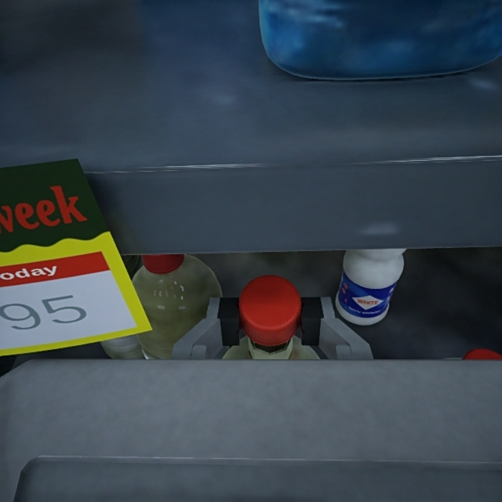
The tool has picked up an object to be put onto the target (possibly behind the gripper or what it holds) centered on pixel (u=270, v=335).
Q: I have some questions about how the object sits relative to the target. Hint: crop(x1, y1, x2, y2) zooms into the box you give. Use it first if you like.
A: crop(170, 250, 330, 410)
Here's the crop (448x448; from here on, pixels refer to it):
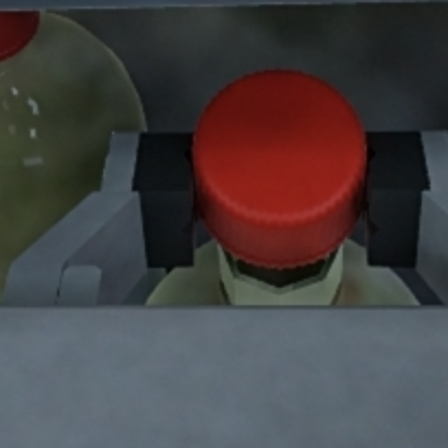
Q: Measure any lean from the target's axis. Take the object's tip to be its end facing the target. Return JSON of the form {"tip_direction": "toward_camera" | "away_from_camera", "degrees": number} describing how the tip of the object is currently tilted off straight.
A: {"tip_direction": "away_from_camera", "degrees": 13}
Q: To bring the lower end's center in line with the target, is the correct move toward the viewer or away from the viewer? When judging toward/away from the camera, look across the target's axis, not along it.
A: away
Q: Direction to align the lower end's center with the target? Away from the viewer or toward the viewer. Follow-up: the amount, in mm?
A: away, 6.7 mm
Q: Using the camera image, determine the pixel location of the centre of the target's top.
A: (280, 239)
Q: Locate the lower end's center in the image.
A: (279, 186)
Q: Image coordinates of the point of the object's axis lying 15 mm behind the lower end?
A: (279, 151)
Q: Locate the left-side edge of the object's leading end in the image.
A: (194, 186)
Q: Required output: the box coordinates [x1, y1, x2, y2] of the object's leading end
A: [194, 109, 365, 269]
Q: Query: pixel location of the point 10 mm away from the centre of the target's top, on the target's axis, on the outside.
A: (280, 210)
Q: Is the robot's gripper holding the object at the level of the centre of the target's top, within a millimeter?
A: no
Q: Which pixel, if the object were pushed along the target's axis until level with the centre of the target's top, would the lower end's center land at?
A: (280, 268)
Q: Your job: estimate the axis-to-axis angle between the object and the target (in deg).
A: 13°
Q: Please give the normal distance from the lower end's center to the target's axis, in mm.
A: 6.7 mm
